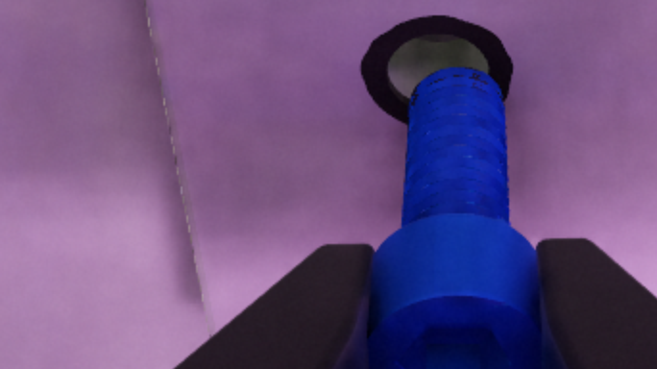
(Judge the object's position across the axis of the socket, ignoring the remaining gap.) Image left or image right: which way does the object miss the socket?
Image right
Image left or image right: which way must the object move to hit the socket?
Image left
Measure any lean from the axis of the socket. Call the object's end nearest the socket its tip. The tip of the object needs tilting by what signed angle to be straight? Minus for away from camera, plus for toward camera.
+2.8°
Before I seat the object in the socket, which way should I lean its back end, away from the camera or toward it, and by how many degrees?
Away from the camera, by 2.8 degrees.
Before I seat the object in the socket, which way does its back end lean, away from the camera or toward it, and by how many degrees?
Toward the camera, by 2.8 degrees.
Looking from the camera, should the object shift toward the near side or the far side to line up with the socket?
Near side
